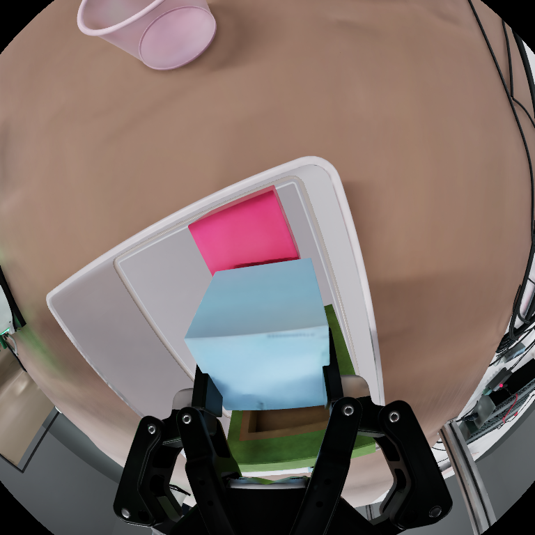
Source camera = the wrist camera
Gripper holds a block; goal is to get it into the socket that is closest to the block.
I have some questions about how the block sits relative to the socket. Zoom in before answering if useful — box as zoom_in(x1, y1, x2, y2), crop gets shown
zoom_in(130, 230, 410, 510)
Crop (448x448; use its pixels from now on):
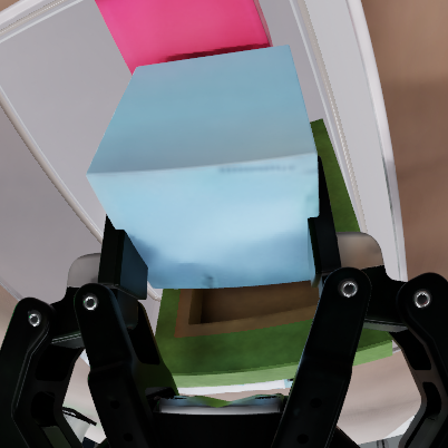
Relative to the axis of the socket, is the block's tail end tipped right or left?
Right
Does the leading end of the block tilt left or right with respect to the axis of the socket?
Left
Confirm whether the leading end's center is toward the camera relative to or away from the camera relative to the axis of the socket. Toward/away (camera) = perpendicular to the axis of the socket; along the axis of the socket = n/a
Toward
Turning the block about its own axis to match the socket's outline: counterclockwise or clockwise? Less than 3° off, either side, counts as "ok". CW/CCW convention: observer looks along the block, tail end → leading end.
ok
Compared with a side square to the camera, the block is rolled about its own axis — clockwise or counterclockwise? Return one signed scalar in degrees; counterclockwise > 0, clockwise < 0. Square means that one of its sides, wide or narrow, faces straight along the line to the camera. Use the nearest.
-12
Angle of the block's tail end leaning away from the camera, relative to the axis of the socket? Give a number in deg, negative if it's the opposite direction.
-7
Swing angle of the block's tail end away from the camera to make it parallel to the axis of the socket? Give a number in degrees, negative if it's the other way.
7
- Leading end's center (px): (235, 223)
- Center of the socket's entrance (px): (255, 260)
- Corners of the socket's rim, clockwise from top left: (199, 225), (310, 199), (329, 301), (188, 325)
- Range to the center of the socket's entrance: 18.3 cm
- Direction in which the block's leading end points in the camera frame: [0.18, 0.88, 0.44]
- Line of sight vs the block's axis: 39°
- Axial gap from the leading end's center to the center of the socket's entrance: 32.5 mm
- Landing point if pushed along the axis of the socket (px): (258, 266)
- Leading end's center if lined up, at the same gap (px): (232, 216)
